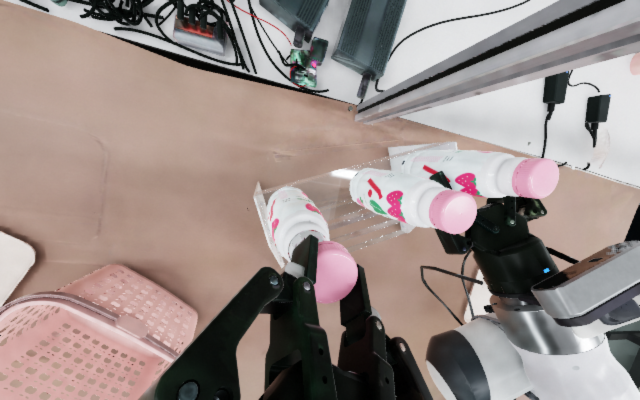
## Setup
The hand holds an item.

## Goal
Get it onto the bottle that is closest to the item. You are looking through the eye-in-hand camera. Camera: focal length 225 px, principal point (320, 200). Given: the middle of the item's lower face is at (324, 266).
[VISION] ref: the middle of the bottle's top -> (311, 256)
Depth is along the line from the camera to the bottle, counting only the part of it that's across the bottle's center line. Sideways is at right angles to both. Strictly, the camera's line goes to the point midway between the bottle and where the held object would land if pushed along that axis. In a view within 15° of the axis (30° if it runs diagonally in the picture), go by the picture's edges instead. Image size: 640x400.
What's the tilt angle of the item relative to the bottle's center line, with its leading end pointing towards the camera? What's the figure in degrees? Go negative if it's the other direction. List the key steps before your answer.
Leading end at (324, 266)
10 mm back along its center line: (328, 273)
If it were straight, that would be at (328, 273)
The difference has a component of 0.4 px further from the camera
At about 1.28 px/mm, that's 0.4 / 1.28 = 0.3 mm
Its back end leans asin(0.3 / 10) = 2° that way, so its leading end points nearer to the camera
Answer: +2

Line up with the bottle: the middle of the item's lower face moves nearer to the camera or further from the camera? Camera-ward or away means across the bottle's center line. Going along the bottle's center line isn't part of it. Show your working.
Leading end at (324, 266), bottle at (311, 256)
Gap along the axis ≈ 17.8 mm
Pushed straight on, it lands at (319, 256)
Its miss has a component of 3.8 px further from the camera
Scale that way ≈ 1.13 px/mm
Offset = 3.8 / 1.13 = 3.4 mm
Answer: nearer

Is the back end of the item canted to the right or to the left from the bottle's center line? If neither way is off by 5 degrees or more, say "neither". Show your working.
Leading end at (324, 266)
10 mm back along its center line: (328, 273)
If it were straight, that would be at (328, 273)
The difference has a component of 0.3 px to the left
At about 1.47 px/mm, that's 0.3 / 1.47 = 0.2 mm
Its back end leans asin(0.2 / 10) = 1° that way, so its leading end points to the right
Answer: neither
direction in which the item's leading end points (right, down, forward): [-0.23, -0.22, 0.95]
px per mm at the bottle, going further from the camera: 1.1
